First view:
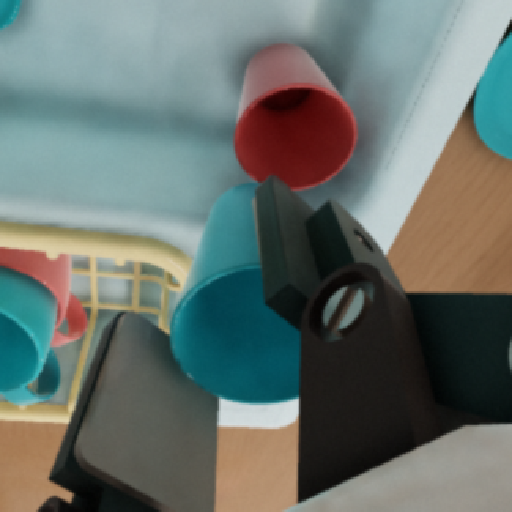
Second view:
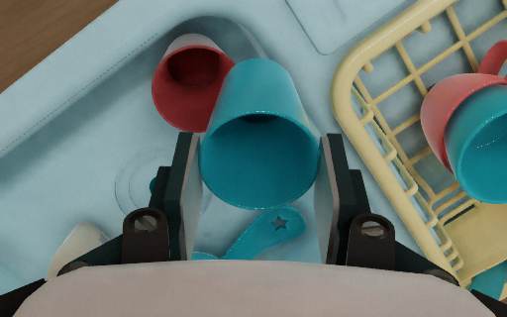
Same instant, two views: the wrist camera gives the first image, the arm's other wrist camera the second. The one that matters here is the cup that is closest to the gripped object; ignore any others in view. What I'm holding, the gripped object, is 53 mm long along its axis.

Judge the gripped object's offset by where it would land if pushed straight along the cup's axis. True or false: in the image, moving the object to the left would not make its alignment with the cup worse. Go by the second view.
True

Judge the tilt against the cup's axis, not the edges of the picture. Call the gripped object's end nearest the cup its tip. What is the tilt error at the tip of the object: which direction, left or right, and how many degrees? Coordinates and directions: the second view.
Right, 10°

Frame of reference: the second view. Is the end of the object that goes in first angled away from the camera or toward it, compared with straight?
toward
